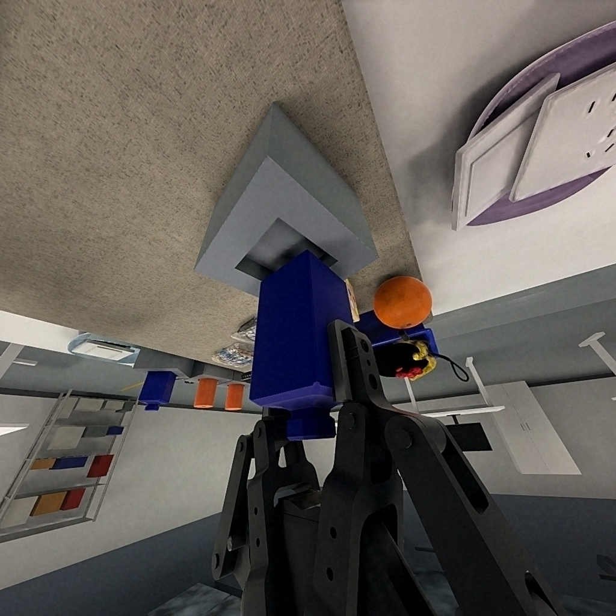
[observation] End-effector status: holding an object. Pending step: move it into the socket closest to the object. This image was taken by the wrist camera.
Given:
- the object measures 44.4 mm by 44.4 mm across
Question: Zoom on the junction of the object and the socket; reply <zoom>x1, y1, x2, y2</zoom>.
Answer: <zoom>160, 90, 540, 470</zoom>
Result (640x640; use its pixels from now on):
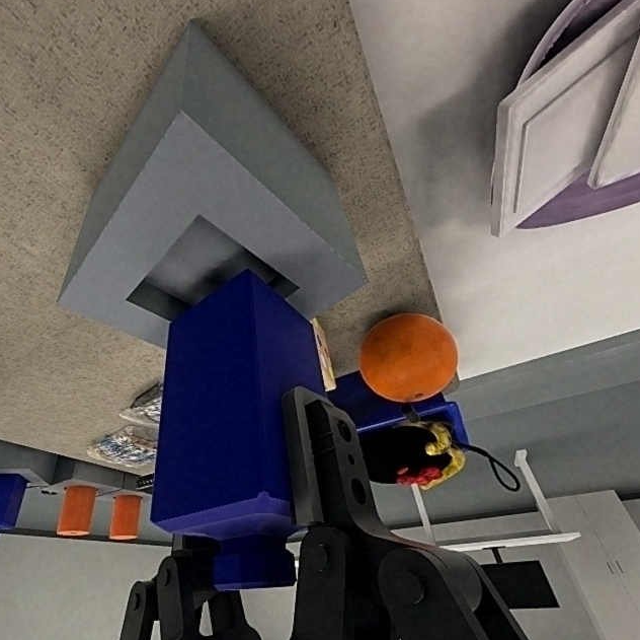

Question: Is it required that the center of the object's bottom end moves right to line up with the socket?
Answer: No

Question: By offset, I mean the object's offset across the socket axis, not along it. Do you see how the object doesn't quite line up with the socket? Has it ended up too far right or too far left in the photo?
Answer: It's ended up too far right.

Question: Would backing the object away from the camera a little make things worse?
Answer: Yes

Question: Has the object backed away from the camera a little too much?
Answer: Yes

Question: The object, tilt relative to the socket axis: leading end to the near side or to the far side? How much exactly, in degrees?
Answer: 0 degrees

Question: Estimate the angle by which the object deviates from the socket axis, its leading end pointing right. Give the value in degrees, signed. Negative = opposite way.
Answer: 0

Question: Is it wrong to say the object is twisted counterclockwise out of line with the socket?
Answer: Yes

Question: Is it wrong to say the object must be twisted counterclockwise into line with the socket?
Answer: No

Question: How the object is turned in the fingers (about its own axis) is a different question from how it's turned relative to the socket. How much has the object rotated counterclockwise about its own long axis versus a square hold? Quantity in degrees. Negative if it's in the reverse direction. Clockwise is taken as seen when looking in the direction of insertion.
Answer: -6

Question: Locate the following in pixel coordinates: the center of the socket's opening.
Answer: (212, 293)

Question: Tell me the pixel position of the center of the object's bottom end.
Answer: (242, 323)

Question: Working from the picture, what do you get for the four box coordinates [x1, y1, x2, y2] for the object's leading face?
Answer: [167, 265, 314, 364]

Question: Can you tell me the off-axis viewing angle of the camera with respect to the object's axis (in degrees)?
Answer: 50 degrees

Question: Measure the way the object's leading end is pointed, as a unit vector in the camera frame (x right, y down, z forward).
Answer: [-0.05, -0.84, 0.55]

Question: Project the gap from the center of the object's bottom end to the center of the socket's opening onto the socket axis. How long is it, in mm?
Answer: 3.7 mm

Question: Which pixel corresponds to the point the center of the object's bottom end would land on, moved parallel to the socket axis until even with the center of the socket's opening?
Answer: (242, 317)
